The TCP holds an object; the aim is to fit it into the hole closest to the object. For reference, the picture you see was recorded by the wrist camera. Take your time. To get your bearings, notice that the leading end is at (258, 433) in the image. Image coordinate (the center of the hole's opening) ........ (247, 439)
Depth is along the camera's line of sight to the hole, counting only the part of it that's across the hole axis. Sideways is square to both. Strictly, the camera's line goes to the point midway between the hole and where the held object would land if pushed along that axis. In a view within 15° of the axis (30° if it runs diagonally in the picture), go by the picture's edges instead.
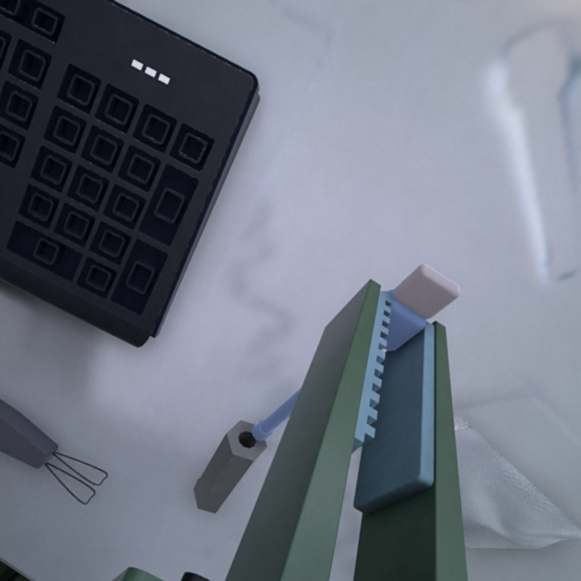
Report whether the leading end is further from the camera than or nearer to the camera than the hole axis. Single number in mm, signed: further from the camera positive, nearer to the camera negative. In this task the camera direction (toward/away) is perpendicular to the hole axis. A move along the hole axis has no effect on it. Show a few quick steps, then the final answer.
Leading end at (258, 433), hole at (247, 439)
Gap along the axis ≈ 3.9 mm
Pushed straight in, it lands at (256, 437)
Its miss has a component of 6.8 px further from the camera
Scale that way ≈ 2.04 px/mm
Offset = 6.8 / 2.04 = 3.3 mm
=> 3.3

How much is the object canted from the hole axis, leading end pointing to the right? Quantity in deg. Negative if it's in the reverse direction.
-7

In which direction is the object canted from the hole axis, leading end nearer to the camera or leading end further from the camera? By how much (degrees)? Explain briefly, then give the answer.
If it were straight, the object would be seen about 34° from end-on
It's seen about 29° from end-on
Its back end leans 34 - 29 = 5° nearer to the camera, so its leading end points further from the camera
=> 5° further

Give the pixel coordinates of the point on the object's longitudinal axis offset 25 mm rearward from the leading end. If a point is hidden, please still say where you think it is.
(283, 412)

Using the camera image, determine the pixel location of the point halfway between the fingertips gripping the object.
(381, 329)

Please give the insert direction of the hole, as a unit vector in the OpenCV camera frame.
[-0.38, 0.70, 0.61]

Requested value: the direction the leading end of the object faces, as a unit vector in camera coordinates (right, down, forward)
[-0.44, 0.57, 0.69]

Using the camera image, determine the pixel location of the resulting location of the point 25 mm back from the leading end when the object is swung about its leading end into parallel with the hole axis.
(279, 403)

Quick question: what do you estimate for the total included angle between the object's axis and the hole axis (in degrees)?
9
